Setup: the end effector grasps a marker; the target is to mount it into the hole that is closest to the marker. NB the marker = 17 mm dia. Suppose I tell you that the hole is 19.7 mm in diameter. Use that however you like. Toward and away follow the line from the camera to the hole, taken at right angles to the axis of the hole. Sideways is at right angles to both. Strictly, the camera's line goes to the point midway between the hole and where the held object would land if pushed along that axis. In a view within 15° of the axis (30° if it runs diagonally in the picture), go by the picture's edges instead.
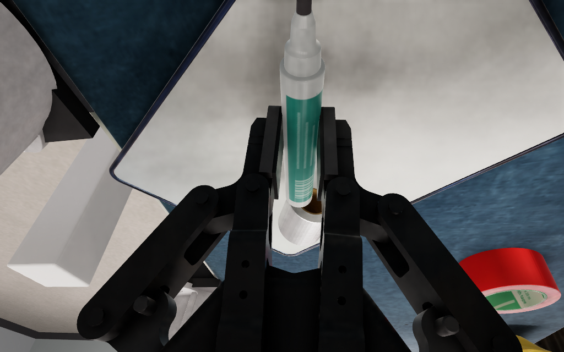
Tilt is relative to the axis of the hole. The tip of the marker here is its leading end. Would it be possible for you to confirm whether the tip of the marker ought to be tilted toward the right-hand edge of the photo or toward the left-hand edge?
It ought to be tilted toward the left-hand edge.
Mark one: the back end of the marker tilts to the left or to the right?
left
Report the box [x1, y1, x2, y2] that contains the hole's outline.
[298, 188, 327, 213]
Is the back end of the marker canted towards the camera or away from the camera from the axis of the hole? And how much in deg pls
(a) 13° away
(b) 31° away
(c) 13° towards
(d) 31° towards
c
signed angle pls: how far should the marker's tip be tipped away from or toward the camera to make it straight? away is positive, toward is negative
-13°
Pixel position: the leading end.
[298, 195]
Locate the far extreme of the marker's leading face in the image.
[303, 185]
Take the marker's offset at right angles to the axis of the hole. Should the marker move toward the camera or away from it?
away
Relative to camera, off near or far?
Near
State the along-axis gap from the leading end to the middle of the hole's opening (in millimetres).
7.1 mm
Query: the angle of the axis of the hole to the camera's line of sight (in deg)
39°
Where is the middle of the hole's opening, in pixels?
[313, 200]
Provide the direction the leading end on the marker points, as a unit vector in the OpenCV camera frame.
[0.03, 0.51, 0.86]
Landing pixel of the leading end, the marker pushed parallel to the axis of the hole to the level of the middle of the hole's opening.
[296, 201]
